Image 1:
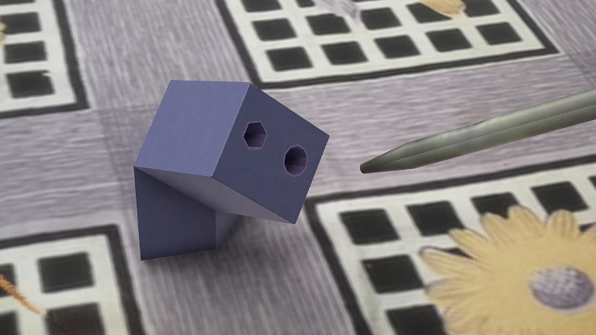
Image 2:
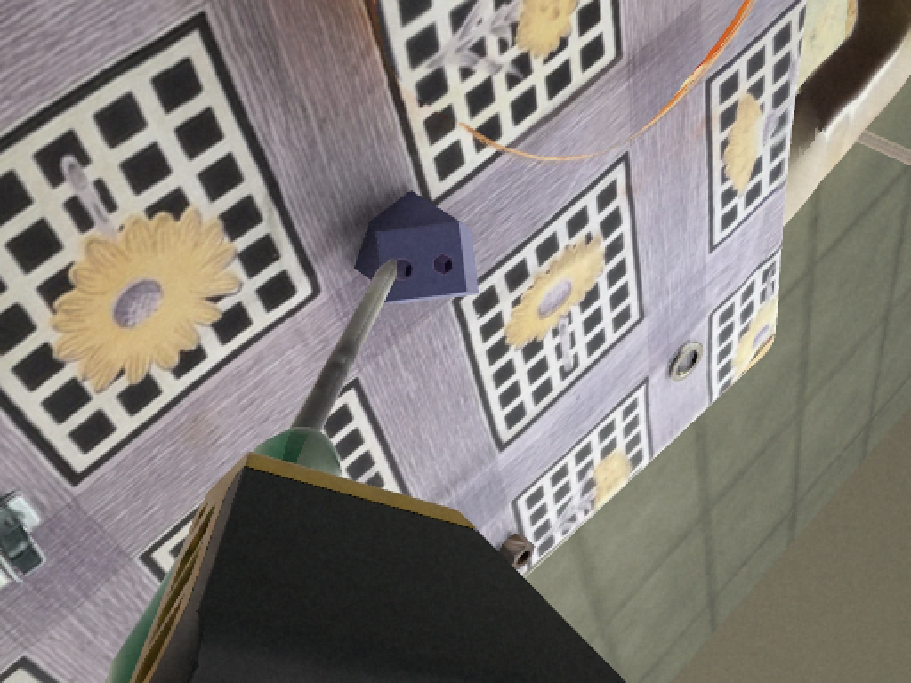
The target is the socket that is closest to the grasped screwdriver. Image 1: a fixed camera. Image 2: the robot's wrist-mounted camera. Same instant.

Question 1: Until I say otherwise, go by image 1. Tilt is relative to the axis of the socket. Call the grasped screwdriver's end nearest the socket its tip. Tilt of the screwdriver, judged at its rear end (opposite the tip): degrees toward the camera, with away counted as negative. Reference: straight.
-4°

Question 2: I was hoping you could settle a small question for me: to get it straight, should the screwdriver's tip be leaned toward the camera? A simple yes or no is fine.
No

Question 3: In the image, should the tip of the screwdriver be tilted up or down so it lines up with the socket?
up

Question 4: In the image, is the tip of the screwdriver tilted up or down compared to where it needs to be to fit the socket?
down

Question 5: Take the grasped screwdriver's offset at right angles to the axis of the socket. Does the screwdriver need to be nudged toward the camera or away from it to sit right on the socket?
Away from it
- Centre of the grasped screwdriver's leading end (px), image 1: [363, 168]
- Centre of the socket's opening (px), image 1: [295, 160]
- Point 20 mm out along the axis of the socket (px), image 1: [349, 166]
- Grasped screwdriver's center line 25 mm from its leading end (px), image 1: [448, 145]
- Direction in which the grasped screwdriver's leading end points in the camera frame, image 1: [-0.71, 0.21, 0.67]
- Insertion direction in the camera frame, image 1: [-0.65, -0.08, 0.75]
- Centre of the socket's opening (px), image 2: [401, 269]
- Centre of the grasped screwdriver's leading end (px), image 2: [392, 262]
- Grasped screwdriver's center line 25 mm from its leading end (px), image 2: [382, 282]
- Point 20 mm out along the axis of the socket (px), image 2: [390, 267]
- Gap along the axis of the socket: 27 mm
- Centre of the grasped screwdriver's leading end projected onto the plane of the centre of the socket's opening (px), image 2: [407, 265]
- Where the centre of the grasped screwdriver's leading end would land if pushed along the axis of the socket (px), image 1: [288, 160]

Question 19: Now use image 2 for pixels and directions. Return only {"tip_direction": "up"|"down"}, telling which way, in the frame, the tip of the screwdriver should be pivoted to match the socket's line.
{"tip_direction": "down"}

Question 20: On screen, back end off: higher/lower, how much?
Lower, 17°

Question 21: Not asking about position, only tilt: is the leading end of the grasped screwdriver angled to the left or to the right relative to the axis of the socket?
Left
